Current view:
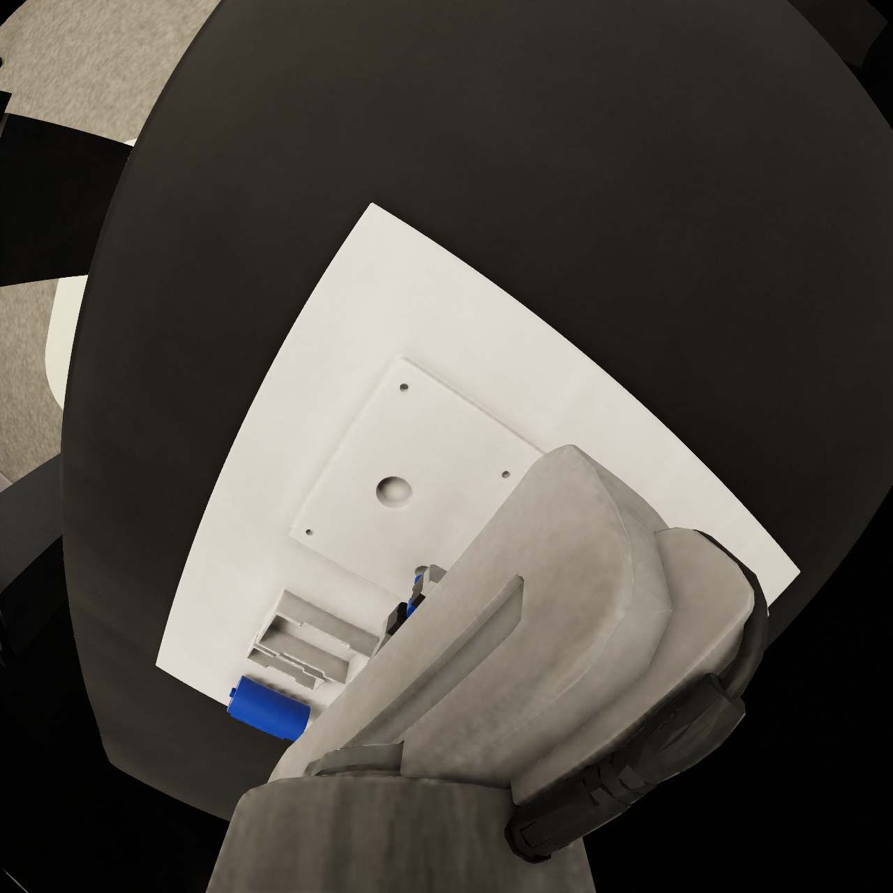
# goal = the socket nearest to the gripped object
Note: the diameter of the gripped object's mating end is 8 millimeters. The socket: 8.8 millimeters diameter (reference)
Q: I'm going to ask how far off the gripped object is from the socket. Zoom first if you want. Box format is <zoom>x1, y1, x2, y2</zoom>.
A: <zoom>390, 530, 490, 630</zoom>
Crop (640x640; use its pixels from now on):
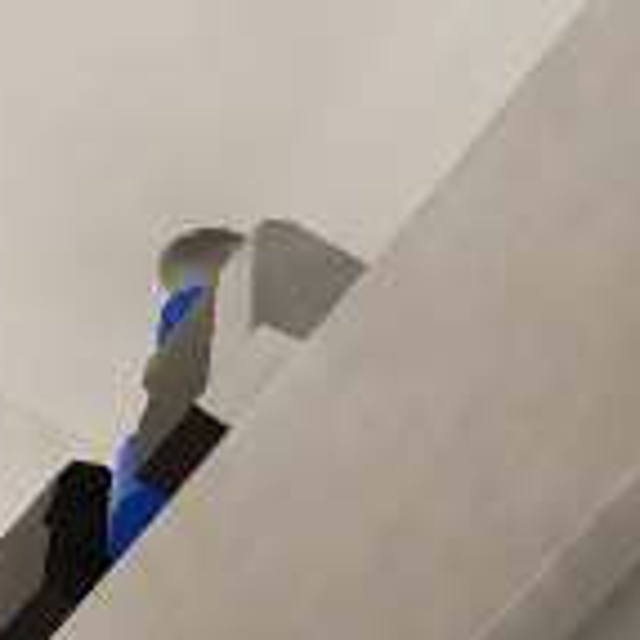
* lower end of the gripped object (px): (209, 326)
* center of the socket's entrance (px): (214, 272)
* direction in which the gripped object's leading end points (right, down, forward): [-0.02, -0.26, 0.97]
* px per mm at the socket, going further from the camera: 9.3
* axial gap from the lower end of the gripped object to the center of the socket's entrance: 9.3 mm
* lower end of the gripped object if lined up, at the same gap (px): (210, 345)
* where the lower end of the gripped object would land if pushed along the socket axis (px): (213, 253)

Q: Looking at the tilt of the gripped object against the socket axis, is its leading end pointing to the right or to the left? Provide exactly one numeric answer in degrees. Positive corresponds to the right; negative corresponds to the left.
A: 0

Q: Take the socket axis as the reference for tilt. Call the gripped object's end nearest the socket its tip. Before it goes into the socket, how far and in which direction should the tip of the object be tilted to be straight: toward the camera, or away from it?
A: 7° toward the camera

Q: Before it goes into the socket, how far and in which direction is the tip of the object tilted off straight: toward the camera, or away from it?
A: 7° away from the camera
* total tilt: 7°
